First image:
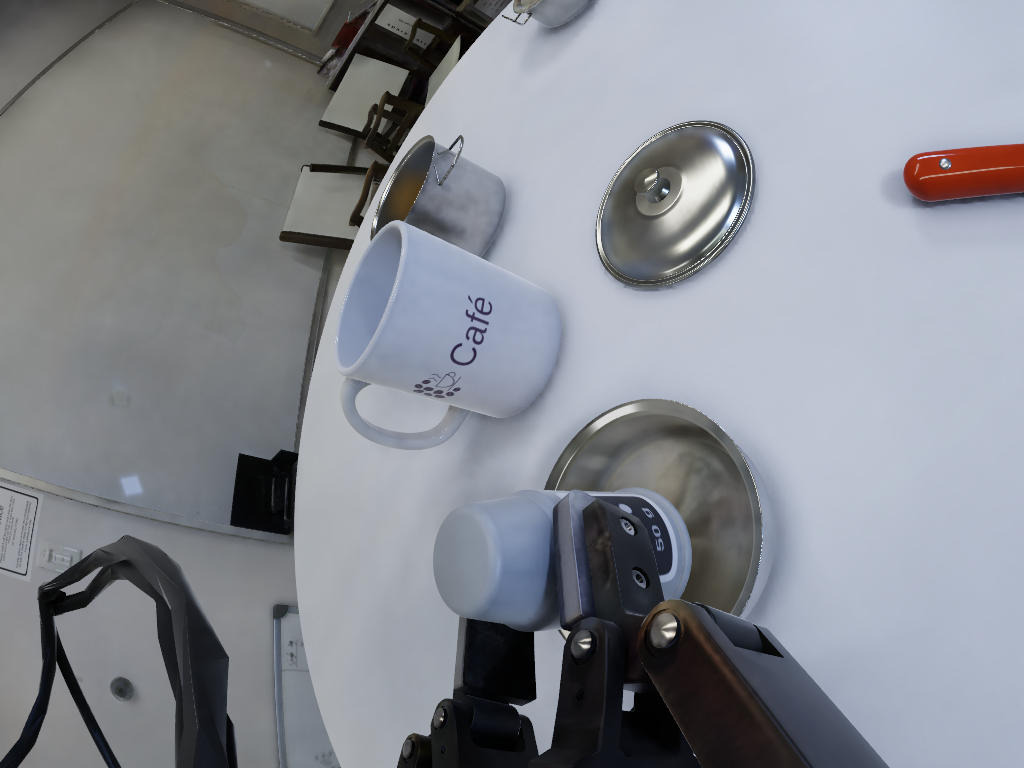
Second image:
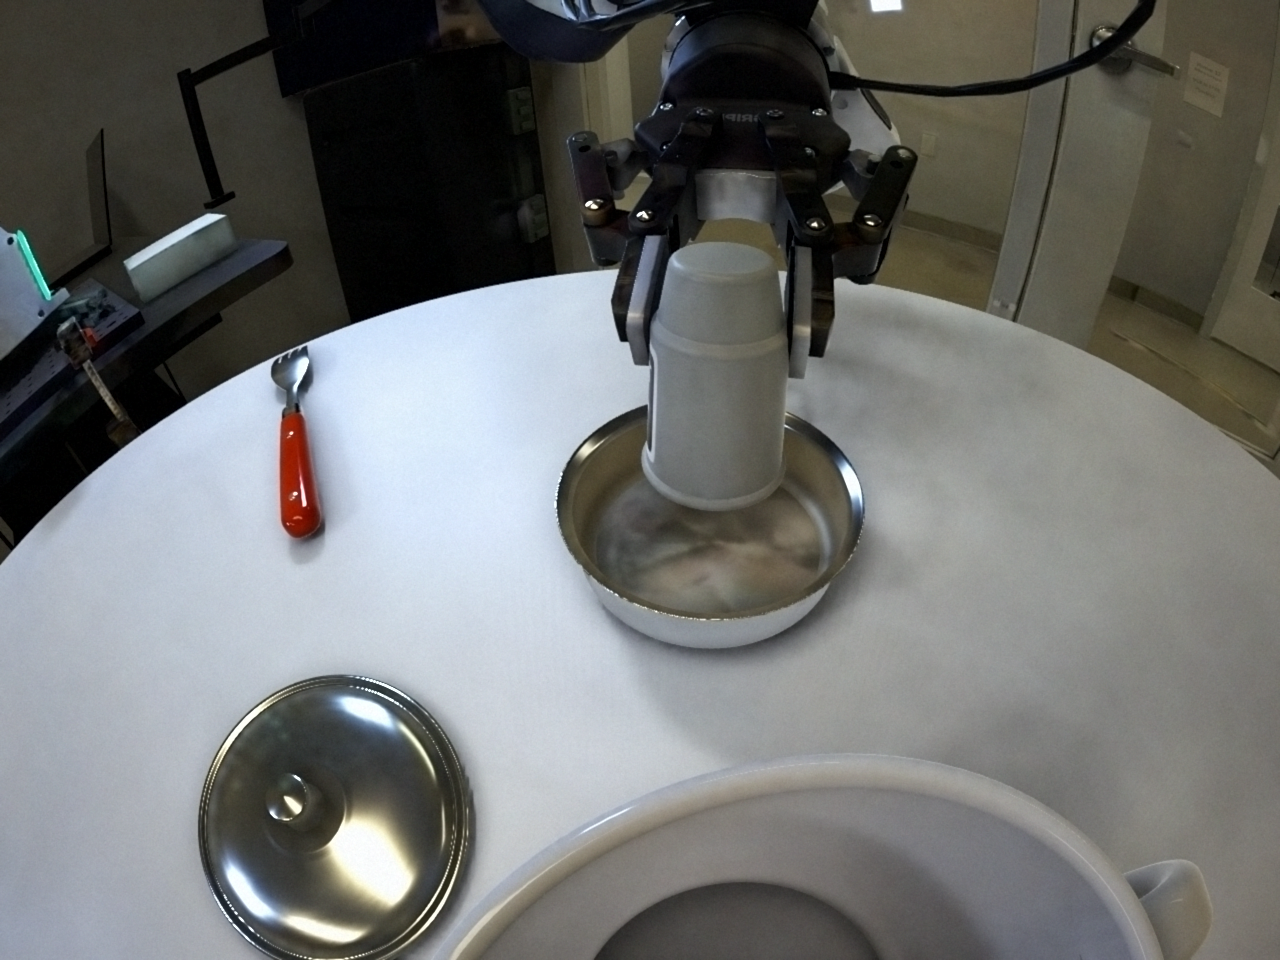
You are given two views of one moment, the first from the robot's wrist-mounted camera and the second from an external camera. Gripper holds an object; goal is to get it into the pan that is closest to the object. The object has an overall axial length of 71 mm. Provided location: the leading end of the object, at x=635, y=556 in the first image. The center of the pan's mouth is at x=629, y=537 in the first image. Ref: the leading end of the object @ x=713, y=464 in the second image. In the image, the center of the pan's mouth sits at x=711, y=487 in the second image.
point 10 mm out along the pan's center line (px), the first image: x=611, y=536
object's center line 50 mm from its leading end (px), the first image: x=521, y=560
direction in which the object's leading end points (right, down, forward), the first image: [0.77, 0.22, 0.60]
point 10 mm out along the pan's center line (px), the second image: x=712, y=464
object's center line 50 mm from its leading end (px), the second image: x=721, y=324
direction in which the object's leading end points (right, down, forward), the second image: [0.03, 0.74, 0.67]
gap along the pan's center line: 2.8 mm
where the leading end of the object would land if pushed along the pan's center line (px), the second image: x=713, y=470
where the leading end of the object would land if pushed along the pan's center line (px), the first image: x=639, y=556
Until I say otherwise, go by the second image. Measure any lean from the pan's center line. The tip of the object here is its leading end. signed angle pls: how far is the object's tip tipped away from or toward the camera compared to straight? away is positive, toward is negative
-2°
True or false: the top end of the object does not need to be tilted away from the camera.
True
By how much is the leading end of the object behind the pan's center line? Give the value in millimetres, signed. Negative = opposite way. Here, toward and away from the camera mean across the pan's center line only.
+7.9
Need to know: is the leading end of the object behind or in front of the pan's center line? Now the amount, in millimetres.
behind, 7.9 mm
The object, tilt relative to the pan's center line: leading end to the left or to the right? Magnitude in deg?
left, 1°
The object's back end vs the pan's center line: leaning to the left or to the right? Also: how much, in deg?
right, 1°
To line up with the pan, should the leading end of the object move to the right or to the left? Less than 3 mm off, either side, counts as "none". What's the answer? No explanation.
none
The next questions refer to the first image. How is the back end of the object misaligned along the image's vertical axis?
Tilted down
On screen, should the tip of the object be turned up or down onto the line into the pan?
down
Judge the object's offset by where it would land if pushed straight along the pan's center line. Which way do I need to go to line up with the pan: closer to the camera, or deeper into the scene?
Deeper into the scene.
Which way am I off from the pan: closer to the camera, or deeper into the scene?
Closer to the camera.
